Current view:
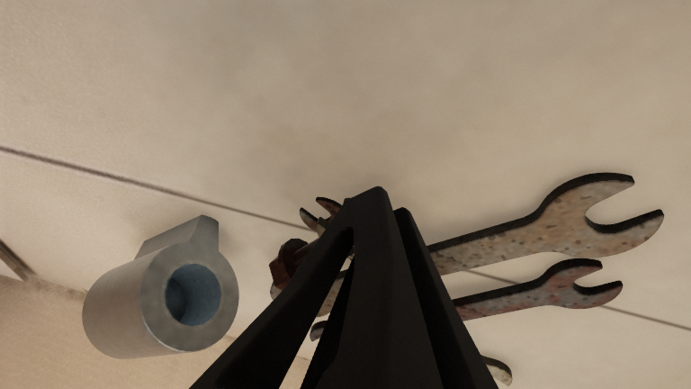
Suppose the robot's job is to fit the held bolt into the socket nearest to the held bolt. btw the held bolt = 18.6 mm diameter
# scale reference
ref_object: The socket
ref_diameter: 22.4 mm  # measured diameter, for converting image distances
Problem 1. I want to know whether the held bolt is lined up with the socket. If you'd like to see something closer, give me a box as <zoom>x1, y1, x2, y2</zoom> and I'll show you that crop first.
<zoom>140, 140, 350, 350</zoom>
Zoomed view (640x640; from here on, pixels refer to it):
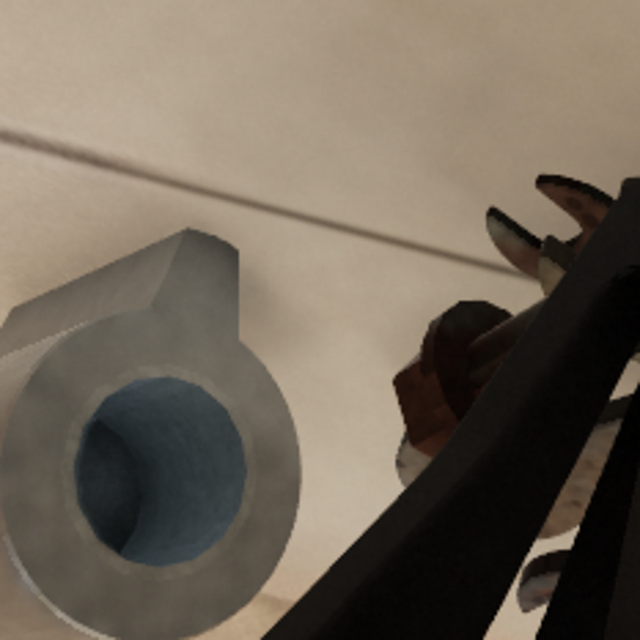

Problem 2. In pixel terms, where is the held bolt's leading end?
(444, 411)

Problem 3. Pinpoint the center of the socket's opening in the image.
(164, 469)

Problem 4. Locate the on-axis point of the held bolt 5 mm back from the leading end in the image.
(475, 393)

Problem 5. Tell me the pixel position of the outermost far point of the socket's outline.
(244, 449)

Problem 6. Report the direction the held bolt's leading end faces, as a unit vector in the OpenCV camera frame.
[-0.73, 0.48, 0.48]

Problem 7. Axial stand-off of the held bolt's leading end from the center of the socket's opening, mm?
37 mm

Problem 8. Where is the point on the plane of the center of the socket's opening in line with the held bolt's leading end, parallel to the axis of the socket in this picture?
(250, 460)

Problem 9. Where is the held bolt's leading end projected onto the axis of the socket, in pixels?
(358, 419)

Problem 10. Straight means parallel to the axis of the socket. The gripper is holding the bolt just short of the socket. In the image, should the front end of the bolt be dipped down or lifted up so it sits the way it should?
up

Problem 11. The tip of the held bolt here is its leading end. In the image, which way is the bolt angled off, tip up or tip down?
Tip down

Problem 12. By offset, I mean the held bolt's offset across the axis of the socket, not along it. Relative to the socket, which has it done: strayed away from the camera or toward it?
away
